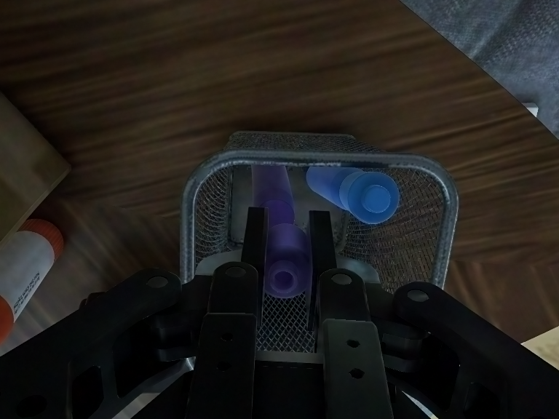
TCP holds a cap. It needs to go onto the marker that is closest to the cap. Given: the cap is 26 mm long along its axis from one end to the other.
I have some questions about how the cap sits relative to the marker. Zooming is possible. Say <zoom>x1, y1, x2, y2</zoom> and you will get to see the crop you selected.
<zoom>240, 140, 410, 310</zoom>
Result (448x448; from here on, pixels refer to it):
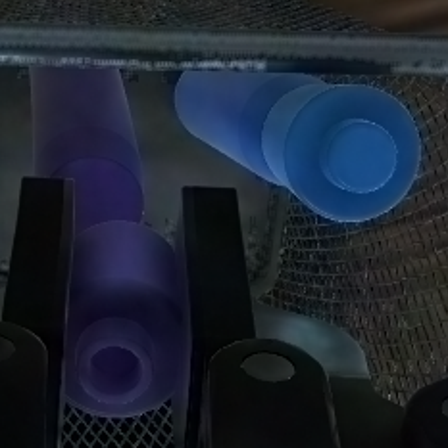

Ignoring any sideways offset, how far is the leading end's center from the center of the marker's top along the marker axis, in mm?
28.2 mm

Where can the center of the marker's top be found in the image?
(91, 206)

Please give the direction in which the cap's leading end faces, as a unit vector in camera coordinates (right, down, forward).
[0.02, -0.36, 0.93]

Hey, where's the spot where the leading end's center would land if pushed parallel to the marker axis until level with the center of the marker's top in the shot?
(103, 197)

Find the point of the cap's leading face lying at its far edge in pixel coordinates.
(130, 329)

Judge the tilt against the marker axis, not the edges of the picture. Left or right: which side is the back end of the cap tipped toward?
Left

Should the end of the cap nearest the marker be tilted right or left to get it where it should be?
left

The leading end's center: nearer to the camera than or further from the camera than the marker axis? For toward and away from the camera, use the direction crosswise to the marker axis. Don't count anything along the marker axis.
Nearer

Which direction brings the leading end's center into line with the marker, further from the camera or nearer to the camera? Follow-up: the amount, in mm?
Further, 1.1 mm

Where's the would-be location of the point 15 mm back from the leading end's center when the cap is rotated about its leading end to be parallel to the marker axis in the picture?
(130, 324)

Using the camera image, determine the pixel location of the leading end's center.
(119, 274)
